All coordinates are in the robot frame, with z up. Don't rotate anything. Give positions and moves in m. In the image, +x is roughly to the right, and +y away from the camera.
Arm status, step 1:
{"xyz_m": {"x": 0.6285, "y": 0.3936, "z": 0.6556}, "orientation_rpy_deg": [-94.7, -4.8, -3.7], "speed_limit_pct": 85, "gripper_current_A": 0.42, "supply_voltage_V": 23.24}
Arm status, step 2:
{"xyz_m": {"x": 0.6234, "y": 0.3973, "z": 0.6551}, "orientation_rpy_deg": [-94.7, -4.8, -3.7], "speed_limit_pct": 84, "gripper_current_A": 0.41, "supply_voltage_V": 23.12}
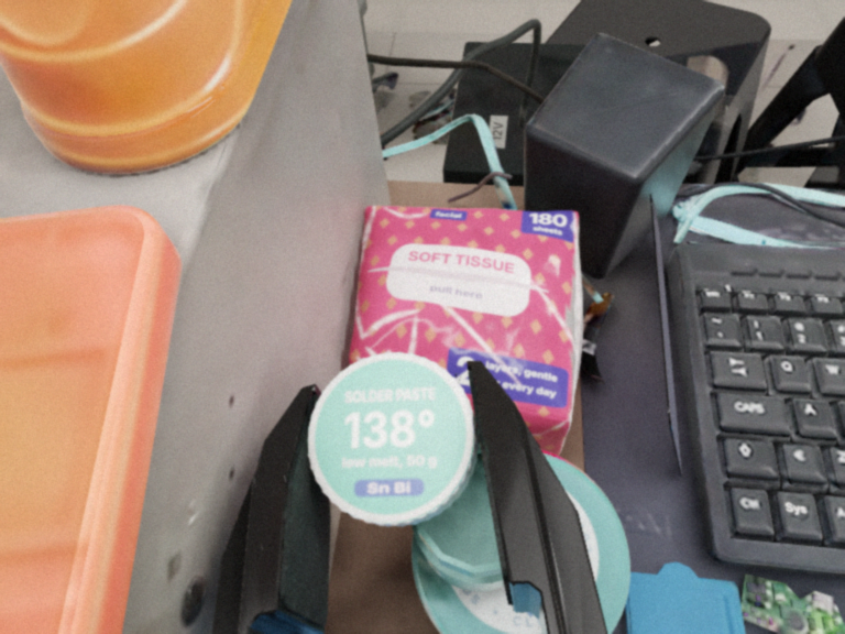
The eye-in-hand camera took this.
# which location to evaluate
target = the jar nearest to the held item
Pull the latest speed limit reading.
84%
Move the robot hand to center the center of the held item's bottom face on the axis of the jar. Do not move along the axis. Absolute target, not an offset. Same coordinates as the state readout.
{"x": 0.6398, "y": 0.3834, "z": 0.6551}
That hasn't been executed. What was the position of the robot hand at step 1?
{"x": 0.6285, "y": 0.3936, "z": 0.6556}
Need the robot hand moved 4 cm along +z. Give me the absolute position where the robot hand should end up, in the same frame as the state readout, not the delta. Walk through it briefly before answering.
Now at {"x": 0.6234, "y": 0.3973, "z": 0.6551}
Move by {"x": 0.0000, "y": 0.0000, "z": 0.0400}
x: 0.6234 + 0.0000 = 0.6234
y: 0.3973 + 0.0000 = 0.3973
z: 0.6551 + 0.0400 = 0.6951
Final answer: {"x": 0.6234, "y": 0.3973, "z": 0.6951}
